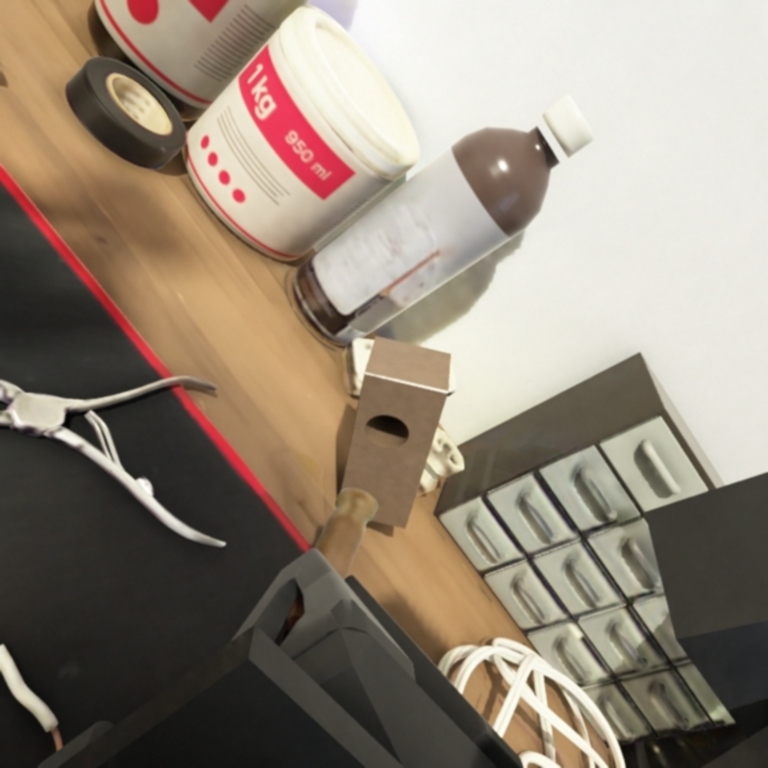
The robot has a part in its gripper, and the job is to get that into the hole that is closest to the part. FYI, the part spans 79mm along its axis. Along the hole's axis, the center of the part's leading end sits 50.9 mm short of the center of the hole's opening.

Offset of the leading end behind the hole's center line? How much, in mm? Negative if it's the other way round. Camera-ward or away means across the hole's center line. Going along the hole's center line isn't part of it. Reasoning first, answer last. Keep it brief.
Leading end at (359, 499), hole at (386, 431)
Gap along the axis ≈ 50.9 mm
Pushed straight in, it lands at (378, 417)
Its miss has a component of 12.4 px toward the viewer
Scale that way ≈ 1.73 px/mm
Offset = 12.4 / 1.73 = 7.2 mm
=> -7.2
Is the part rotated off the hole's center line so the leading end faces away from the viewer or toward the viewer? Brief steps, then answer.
If it were straight, the part would be seen about 47° from end-on
It's seen about 51° from end-on
Its back end leans 51 - 47 = 4° away from the viewer, so its leading end points toward the viewer
=> Toward
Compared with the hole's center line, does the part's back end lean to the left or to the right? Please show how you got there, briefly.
Leading end at (359, 499)
20 mm back along its center line: (341, 541)
If it were straight, that would be at (349, 541)
The difference has a component of 7.7 px to the left
At about 2.91 px/mm, that's 7.7 / 2.91 = 2.6 mm
Its back end leans asin(2.6 / 20) = 7° that way, so its leading end points to the right
=> Left
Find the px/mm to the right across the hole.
2.2
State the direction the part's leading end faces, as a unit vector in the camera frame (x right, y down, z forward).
[0.28, -0.57, 0.77]
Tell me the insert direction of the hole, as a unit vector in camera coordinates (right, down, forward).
[0.14, -0.55, 0.83]
